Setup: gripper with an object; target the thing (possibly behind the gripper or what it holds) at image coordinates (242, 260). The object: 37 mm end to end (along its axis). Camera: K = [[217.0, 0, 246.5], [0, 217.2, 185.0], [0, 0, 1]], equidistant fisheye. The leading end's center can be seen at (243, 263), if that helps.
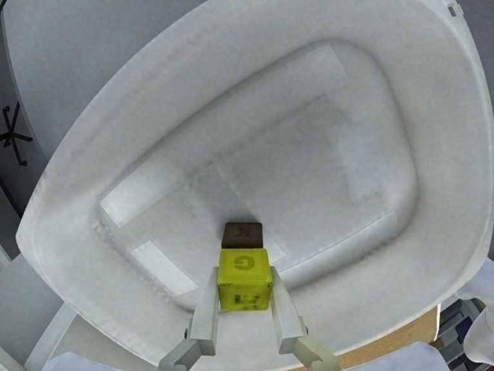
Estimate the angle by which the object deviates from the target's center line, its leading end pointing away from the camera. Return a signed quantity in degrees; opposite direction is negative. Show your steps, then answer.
If it were straight, the object would be seen about 44° from end-on
It's seen about 44° from end-on
Its rear end leans 44 - 44 = 0°
=> 0

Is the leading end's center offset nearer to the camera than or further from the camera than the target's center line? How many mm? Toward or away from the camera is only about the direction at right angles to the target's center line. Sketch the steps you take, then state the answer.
Leading end at (243, 263), target at (242, 260)
Gap along the axis ≈ 12.6 mm
Pushed straight on, it lands at (244, 253)
Its miss has a component of 6.4 px nearer to the camera
Scale that way ≈ 0.82 px/mm
Offset = 6.4 / 0.82 = 7.8 mm
=> 7.8 mm nearer
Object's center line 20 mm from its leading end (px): (244, 281)
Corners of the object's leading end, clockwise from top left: (220, 247), (266, 246), (263, 277), (222, 278)
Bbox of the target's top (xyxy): [221, 244, 262, 273]
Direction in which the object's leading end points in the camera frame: [-0.04, -0.39, 0.92]
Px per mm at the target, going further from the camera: 0.8
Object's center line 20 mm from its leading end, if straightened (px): (242, 281)
